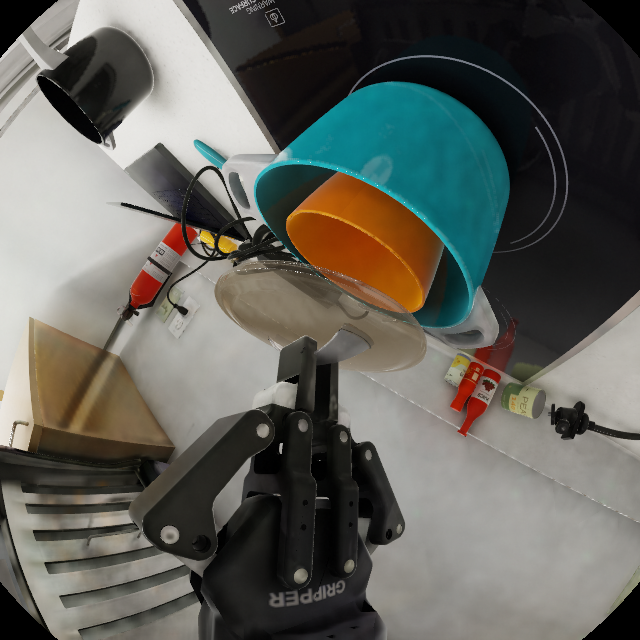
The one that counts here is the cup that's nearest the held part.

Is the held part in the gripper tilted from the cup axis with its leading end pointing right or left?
left
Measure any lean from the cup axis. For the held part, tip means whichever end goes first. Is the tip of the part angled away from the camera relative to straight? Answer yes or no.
yes
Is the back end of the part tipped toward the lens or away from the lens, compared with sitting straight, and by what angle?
Toward the lens, 15°
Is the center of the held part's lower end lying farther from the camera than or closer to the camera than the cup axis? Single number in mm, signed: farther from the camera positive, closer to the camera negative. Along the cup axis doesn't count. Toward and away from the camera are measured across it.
17.9
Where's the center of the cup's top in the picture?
(351, 267)
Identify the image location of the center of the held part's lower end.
(318, 326)
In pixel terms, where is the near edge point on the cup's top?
(371, 235)
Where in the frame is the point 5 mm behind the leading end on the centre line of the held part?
(315, 334)
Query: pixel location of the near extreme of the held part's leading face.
(342, 272)
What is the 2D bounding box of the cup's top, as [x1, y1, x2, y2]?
[285, 210, 424, 313]
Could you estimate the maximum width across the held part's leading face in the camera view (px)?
213 px
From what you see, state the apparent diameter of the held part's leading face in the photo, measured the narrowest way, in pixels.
86 px
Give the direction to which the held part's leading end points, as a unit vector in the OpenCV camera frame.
[0.28, -0.88, 0.39]
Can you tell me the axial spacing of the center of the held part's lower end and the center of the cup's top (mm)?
30.4 mm
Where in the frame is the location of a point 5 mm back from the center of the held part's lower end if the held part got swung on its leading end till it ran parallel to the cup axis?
(313, 334)
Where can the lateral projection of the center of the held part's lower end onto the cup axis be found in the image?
(317, 319)
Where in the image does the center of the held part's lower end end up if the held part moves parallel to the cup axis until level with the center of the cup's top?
(348, 279)
